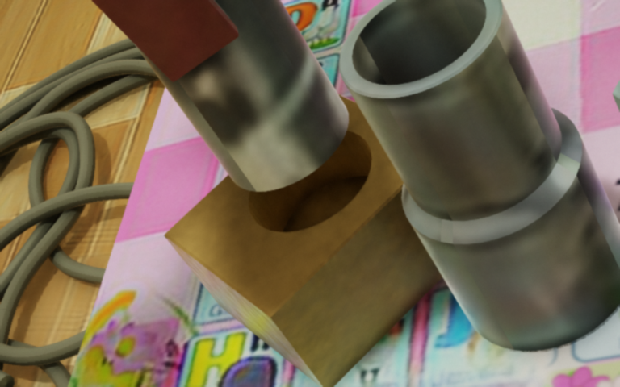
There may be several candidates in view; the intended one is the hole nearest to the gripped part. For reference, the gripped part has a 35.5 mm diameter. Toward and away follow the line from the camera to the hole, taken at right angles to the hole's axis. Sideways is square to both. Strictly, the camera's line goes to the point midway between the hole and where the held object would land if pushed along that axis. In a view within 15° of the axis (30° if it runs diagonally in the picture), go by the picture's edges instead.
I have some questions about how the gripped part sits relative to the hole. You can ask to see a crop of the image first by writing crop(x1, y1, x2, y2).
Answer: crop(140, 0, 470, 330)
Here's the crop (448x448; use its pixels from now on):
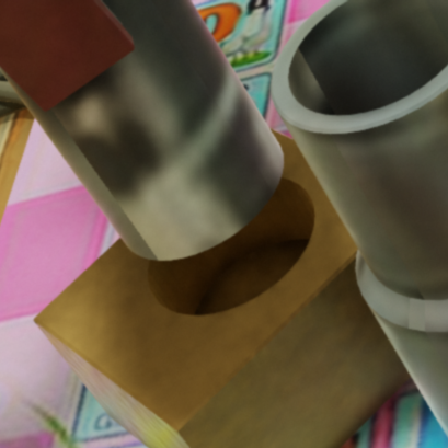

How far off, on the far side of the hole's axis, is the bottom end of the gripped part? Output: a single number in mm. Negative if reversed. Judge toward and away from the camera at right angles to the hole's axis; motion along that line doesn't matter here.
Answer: 3.3

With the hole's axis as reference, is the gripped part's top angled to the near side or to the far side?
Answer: Far side

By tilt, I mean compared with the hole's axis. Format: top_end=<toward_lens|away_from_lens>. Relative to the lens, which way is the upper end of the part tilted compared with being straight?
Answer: top_end=away_from_lens

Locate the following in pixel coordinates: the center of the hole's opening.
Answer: (229, 243)

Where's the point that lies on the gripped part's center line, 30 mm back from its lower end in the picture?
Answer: (126, 79)

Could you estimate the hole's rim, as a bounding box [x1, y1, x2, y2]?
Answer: [147, 176, 315, 314]

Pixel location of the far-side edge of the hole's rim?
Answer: (200, 197)

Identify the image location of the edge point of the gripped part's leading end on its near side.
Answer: (230, 237)

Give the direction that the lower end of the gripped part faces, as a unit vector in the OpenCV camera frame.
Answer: [0.45, 0.67, 0.59]

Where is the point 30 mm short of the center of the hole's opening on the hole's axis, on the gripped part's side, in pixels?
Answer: (160, 137)

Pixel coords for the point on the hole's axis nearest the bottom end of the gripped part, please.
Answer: (203, 203)

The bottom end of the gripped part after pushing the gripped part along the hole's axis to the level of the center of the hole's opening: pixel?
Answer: (227, 232)

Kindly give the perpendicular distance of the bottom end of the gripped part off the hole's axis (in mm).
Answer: 3.4 mm
